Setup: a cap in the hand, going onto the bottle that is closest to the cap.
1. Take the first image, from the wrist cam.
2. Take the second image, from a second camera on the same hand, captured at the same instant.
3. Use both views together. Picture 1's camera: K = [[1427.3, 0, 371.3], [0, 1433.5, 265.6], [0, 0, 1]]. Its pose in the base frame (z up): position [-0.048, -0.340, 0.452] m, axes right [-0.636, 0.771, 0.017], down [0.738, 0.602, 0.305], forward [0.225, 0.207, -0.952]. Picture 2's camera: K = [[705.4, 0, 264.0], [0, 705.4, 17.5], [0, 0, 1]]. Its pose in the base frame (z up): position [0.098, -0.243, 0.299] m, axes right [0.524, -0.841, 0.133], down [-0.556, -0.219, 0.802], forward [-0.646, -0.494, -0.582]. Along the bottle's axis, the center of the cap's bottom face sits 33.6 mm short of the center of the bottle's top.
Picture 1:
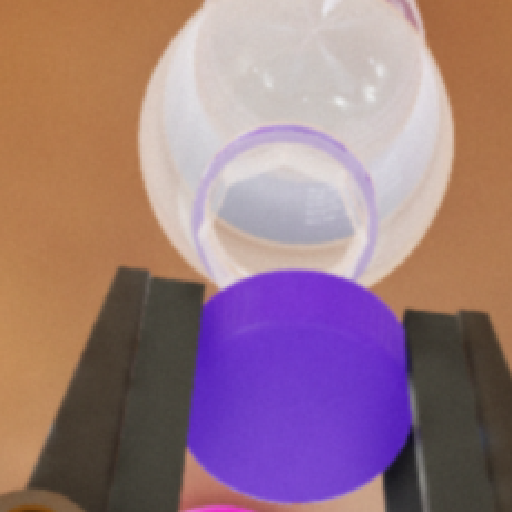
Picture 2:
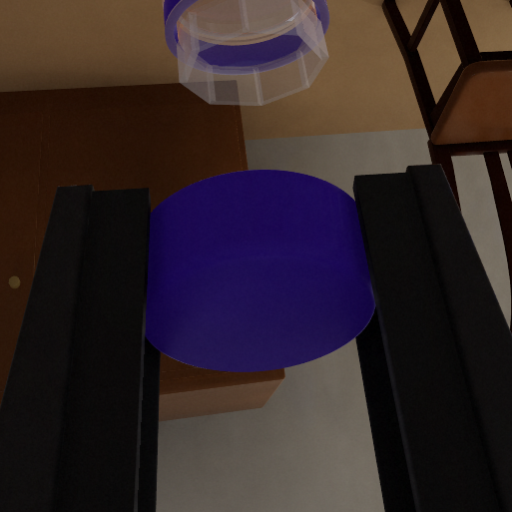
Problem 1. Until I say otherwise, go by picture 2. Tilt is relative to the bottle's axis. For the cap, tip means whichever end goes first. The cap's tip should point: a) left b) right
a
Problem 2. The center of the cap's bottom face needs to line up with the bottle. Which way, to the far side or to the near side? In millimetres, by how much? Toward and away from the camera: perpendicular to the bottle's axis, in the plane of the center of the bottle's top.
8.1 mm to the far side
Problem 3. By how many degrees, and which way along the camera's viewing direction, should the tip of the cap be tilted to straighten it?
15° toward the camera
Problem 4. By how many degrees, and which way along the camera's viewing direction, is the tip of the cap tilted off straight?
15° away from the camera
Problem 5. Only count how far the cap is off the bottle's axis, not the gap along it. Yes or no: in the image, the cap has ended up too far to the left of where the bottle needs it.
Yes
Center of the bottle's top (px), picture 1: [282, 239]
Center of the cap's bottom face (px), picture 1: [295, 365]
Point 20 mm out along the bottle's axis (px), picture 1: [277, 278]
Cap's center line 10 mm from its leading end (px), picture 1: [294, 410]
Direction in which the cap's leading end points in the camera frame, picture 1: [-0.03, -0.54, 0.84]
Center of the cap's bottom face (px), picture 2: [253, 241]
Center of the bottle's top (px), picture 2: [254, 69]
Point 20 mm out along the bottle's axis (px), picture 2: [269, 172]
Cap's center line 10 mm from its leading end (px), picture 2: [258, 306]
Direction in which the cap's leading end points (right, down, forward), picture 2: [-0.08, -0.63, 0.77]
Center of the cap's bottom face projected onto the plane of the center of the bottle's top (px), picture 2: [229, 48]
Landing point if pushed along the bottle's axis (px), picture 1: [302, 288]
